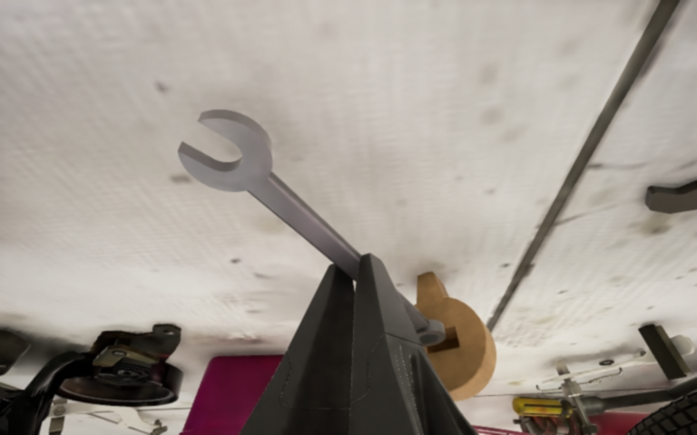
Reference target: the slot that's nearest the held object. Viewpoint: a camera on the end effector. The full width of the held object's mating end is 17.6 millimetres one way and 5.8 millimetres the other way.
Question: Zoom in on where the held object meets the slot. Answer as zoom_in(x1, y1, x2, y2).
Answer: zoom_in(410, 310, 510, 410)
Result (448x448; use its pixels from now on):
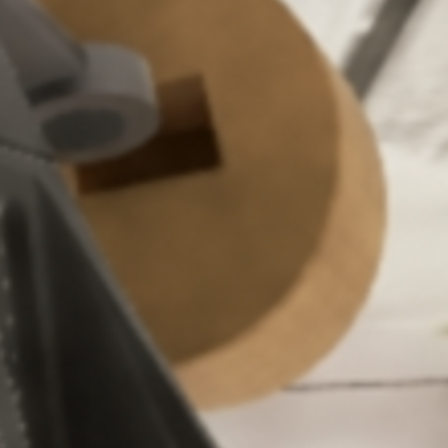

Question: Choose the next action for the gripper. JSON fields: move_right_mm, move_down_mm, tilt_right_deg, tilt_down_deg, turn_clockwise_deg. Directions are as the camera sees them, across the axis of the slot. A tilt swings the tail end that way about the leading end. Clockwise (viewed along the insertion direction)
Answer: {"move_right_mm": -1.2, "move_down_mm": -2.2, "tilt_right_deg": 2, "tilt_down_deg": 2, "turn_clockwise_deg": 4}

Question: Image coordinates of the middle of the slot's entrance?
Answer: [119, 139]

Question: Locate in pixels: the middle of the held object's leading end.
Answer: [105, 133]

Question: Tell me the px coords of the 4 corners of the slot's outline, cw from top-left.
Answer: [23, 114], [202, 72], [223, 167], [36, 205]

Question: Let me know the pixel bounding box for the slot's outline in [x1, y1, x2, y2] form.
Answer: [23, 72, 223, 205]

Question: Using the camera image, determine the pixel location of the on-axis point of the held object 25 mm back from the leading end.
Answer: [12, 50]

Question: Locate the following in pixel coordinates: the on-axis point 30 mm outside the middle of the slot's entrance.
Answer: [21, 53]

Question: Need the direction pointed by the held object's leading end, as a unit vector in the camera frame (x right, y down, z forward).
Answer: [0.54, 0.56, 0.62]

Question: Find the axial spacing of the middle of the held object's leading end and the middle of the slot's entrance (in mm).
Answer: 8.7 mm

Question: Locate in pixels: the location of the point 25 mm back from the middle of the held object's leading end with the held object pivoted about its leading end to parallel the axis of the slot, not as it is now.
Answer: [21, 58]

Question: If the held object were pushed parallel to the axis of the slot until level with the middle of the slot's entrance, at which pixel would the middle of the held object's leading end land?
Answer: [132, 156]

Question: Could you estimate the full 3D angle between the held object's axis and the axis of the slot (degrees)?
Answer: 3°
